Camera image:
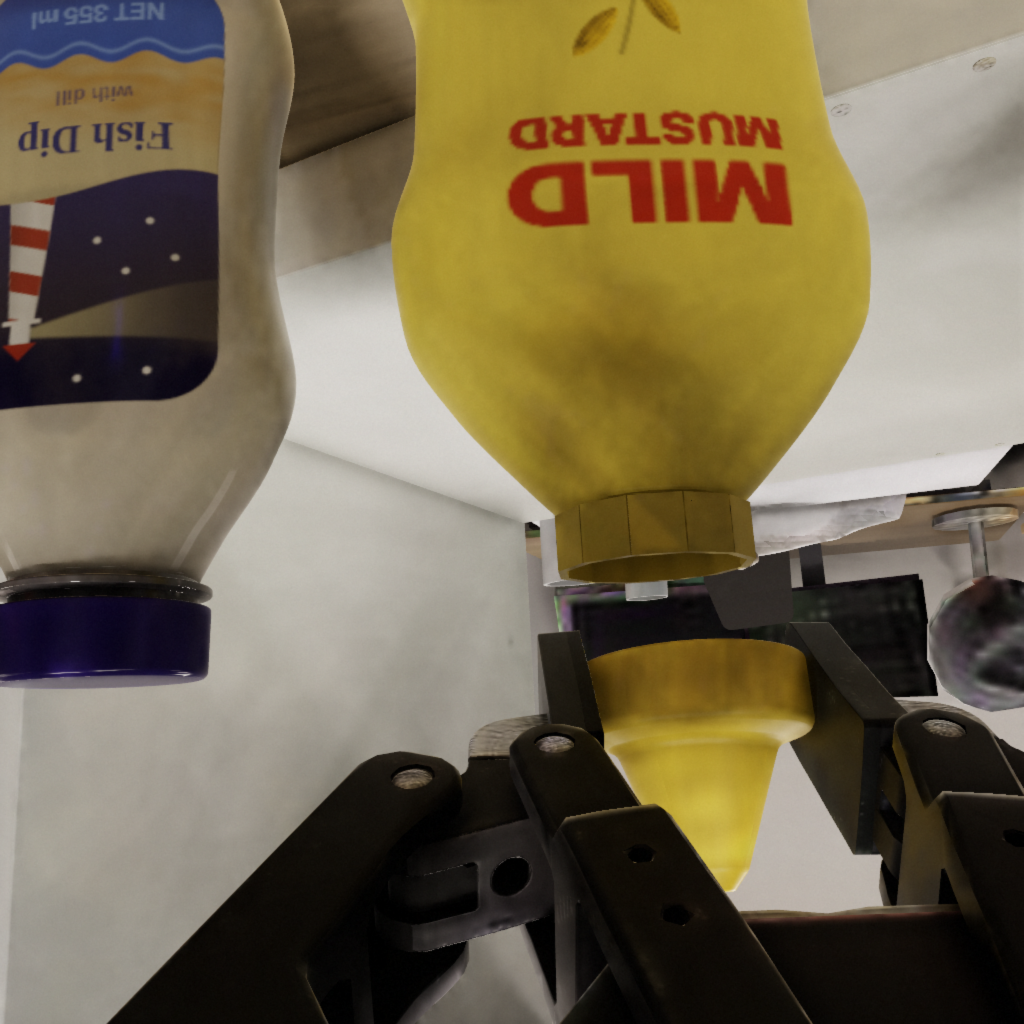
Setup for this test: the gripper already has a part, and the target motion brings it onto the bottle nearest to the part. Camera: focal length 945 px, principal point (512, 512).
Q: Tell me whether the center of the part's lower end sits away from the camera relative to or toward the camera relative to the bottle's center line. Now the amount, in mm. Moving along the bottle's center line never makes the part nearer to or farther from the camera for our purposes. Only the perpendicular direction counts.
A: 7.8 mm away
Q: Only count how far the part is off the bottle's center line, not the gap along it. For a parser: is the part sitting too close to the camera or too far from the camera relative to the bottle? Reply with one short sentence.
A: It is too far from the camera.
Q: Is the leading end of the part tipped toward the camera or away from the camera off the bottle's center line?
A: Away
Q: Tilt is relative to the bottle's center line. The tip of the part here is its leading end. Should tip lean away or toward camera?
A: toward
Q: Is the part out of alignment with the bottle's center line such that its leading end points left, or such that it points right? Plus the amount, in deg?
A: 1 deg left
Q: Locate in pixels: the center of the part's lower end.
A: (687, 667)
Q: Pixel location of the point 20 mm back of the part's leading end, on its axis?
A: (701, 790)
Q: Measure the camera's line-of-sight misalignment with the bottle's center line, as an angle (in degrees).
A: 81
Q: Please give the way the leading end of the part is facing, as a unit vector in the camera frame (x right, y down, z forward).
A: [-0.03, -0.92, 0.39]
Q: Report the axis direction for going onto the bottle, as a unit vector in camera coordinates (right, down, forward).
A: [-0.05, -0.97, 0.22]
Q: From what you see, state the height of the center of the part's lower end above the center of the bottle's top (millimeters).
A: 16.0
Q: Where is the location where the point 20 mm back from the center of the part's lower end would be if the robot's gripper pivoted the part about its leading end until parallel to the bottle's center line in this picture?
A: (699, 790)
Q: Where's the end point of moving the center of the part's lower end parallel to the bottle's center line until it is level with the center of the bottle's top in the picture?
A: (679, 574)
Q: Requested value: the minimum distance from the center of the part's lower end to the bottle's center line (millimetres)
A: 8.8
